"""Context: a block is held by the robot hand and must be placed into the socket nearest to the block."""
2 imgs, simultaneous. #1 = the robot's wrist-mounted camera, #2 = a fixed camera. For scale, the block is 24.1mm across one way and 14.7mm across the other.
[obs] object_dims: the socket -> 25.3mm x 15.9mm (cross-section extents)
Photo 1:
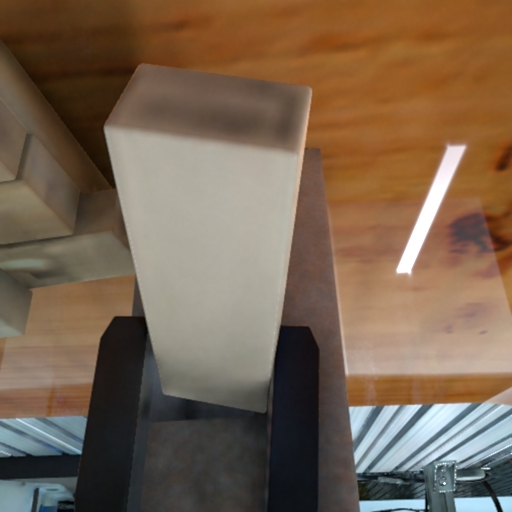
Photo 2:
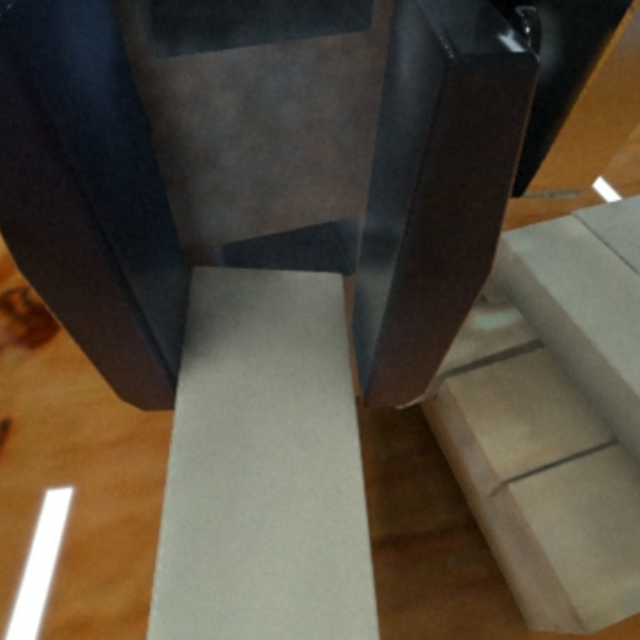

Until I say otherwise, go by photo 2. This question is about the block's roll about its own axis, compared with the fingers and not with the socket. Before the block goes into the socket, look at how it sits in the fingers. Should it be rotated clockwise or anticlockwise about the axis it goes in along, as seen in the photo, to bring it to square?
It should be rotated anticlockwise.
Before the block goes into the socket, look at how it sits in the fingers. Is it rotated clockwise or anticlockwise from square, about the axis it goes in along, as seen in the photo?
It's rotated clockwise from square.
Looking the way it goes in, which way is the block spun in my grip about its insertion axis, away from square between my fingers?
Clockwise
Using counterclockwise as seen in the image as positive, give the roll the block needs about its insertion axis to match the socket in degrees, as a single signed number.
11
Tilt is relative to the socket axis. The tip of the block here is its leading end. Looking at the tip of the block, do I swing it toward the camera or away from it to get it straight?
Away
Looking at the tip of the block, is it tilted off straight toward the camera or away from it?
Toward
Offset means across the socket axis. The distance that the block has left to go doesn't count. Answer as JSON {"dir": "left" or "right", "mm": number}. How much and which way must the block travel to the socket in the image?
{"dir": "right", "mm": 6}
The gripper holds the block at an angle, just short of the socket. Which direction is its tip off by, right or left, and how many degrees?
Right, 13 degrees
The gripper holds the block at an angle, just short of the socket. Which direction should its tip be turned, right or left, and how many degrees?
Left, 13 degrees
